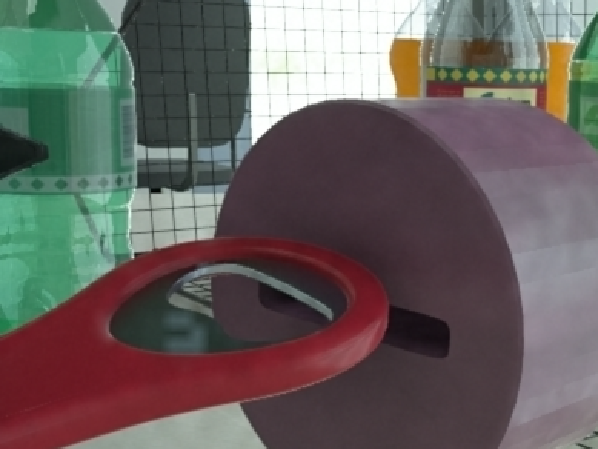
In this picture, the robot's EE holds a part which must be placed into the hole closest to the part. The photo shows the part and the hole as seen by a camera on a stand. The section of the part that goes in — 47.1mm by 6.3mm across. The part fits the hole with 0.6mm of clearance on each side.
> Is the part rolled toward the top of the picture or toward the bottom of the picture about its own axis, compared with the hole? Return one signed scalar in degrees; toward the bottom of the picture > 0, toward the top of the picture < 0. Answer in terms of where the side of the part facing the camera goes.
+8
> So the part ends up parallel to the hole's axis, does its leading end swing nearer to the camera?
no
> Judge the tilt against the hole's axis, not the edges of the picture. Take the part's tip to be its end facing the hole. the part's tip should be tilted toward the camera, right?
no
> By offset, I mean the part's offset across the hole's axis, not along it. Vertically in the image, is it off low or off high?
High
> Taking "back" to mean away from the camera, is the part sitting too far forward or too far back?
too far forward
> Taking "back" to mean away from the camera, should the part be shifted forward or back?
back
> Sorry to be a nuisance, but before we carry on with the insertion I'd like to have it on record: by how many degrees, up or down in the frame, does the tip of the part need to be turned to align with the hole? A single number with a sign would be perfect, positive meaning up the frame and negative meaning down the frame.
-9°
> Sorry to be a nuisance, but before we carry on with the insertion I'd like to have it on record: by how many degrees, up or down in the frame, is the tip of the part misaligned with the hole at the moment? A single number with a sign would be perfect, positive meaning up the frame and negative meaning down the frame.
+9°
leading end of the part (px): [347, 265]
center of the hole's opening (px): [348, 313]
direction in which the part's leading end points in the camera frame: [0.63, -0.31, 0.71]
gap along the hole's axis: 3 mm
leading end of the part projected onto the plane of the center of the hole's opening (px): [359, 263]
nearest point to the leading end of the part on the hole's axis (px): [335, 316]
